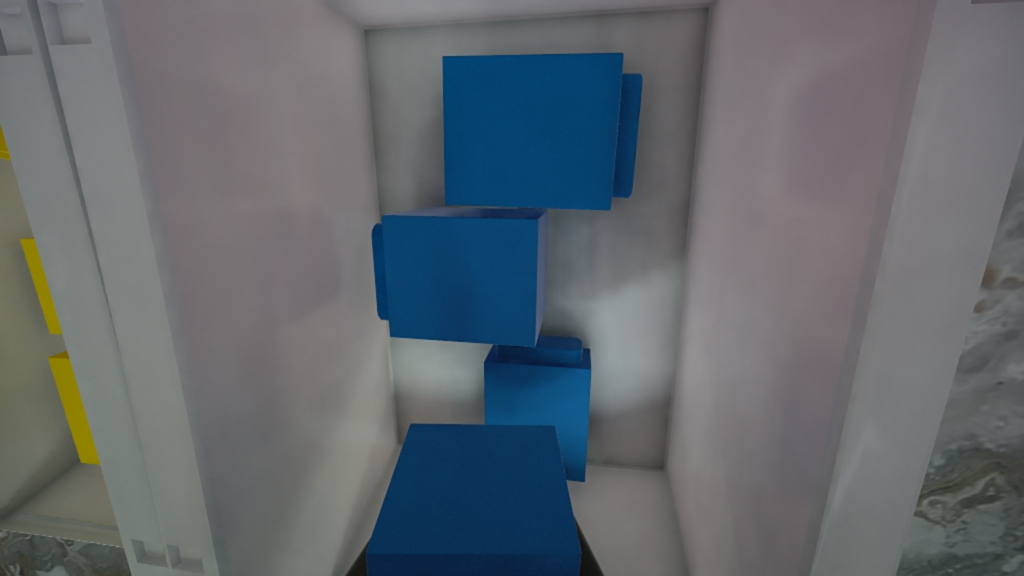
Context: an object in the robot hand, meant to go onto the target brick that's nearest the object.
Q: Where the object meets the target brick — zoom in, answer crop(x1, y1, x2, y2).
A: crop(320, 176, 720, 576)
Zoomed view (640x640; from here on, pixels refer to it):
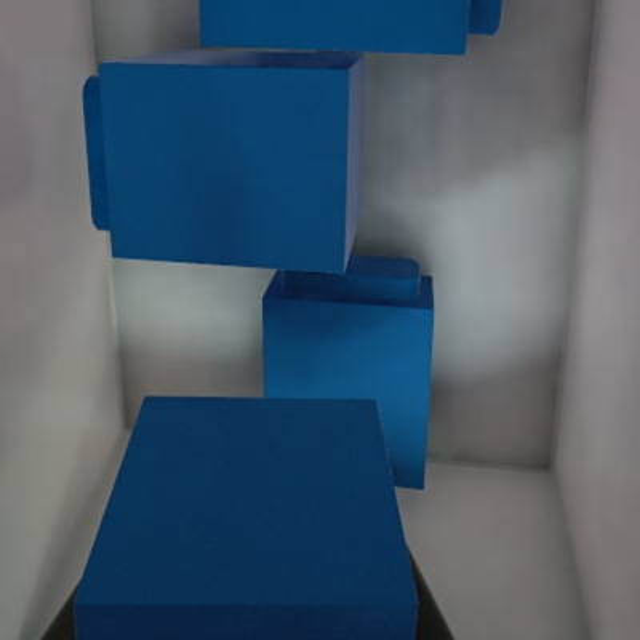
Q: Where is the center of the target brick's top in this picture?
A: (344, 395)
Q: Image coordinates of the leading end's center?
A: (259, 510)
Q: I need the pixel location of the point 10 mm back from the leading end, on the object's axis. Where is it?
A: (255, 568)
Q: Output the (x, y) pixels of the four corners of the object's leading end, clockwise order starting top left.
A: (144, 395), (376, 398), (360, 612), (153, 612)
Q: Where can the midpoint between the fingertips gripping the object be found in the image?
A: (256, 561)
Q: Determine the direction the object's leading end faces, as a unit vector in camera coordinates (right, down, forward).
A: [-0.03, -0.29, 0.96]
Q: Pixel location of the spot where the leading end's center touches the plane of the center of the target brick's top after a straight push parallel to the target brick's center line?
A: (297, 387)
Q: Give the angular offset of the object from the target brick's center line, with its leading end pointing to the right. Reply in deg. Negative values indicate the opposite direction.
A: -10.9
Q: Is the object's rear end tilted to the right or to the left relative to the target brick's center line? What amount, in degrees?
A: 10.9° right
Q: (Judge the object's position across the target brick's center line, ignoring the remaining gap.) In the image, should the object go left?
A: No
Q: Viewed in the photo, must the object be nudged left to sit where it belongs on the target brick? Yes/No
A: No
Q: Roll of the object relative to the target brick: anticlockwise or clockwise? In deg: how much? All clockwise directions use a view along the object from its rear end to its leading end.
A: 1.9° clockwise
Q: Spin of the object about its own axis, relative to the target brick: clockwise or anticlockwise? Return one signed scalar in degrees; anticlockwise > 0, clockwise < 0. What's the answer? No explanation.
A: -1.9
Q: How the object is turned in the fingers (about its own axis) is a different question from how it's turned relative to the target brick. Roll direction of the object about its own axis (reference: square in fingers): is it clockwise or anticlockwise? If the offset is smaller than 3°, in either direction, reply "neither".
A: neither
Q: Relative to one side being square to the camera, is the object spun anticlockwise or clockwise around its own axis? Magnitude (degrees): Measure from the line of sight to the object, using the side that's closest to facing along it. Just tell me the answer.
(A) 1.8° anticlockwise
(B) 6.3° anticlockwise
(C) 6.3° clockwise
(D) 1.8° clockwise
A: A
